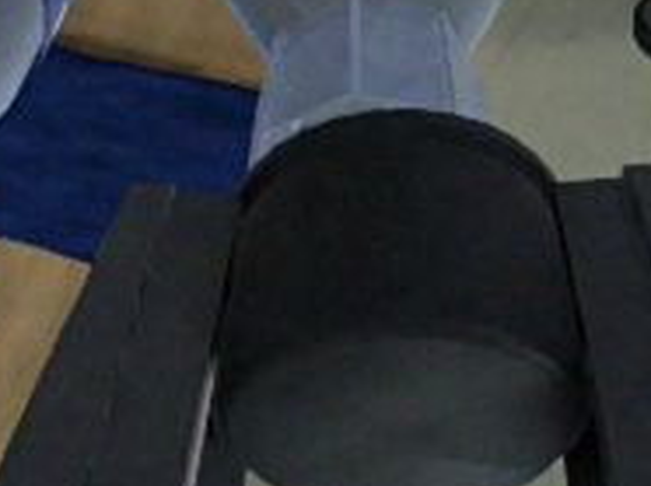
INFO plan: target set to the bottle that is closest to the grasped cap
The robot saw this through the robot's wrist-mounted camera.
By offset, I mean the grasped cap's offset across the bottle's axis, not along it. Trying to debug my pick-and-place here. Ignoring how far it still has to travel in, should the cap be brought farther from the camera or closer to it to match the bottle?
Farther

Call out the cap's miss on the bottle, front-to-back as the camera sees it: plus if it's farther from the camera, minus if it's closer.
-1.8 mm

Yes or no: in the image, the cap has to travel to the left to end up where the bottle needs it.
Yes

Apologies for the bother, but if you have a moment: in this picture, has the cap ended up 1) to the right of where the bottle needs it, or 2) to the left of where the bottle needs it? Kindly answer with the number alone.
1
